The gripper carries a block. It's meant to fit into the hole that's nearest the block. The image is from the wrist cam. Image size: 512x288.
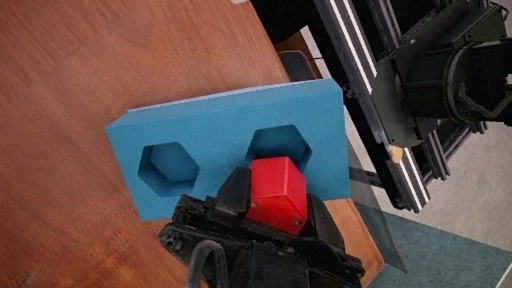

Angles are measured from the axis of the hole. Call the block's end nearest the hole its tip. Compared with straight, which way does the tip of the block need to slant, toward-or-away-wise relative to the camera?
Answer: Away from the camera
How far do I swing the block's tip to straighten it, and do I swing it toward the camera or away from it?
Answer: 6°, away from the camera
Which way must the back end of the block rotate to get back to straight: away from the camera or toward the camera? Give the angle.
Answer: Toward the camera, 6°
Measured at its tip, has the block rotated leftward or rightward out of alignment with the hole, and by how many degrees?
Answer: Rightward, 2°
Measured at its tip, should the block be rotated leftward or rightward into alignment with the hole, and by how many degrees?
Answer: Leftward, 2°
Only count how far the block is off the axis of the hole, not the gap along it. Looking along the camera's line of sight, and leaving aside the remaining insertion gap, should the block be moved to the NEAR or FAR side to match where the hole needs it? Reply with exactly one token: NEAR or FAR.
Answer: NEAR
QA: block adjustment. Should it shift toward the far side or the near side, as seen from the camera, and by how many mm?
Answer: Near side, 17.6 mm
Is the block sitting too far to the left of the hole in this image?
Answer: Yes
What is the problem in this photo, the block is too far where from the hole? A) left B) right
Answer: A
